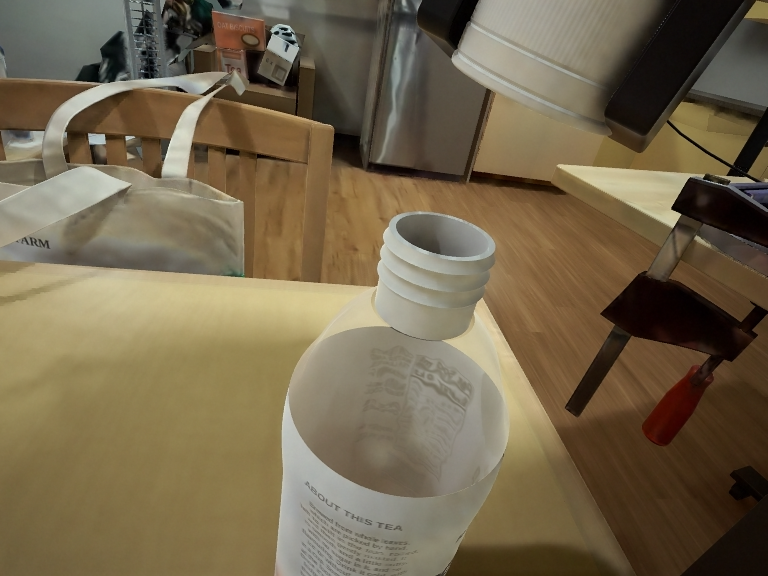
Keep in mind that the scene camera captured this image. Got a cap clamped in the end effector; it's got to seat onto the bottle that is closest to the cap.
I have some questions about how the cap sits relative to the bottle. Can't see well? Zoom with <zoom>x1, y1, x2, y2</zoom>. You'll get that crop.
<zoom>250, 0, 690, 440</zoom>
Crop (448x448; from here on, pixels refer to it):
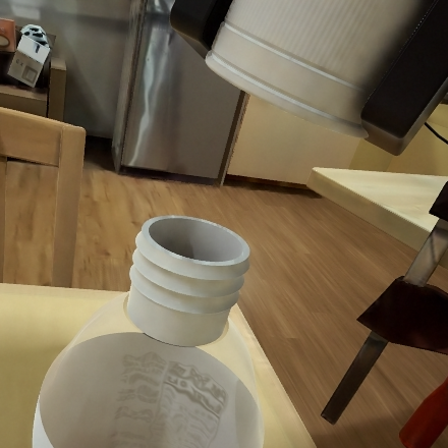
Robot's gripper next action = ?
Tilt the cap's tail end 11° to the left and 2° away from the viewer, pivoting on its leading end. Shift the cap 9.5 mm to the left and 2.2 mm away from the viewer. Then push it straight on.
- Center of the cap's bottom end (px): (285, 97)
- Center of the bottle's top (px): (195, 238)
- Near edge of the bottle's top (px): (186, 261)
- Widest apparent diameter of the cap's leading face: 181 px
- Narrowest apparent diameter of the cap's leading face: 25 px
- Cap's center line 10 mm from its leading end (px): (317, 37)
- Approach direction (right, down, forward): [-0.16, 0.83, 0.53]
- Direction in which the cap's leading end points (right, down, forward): [-0.33, 0.74, 0.58]
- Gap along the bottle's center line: 32.1 mm
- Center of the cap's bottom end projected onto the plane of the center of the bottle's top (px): (236, 252)
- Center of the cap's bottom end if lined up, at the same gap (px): (235, 85)
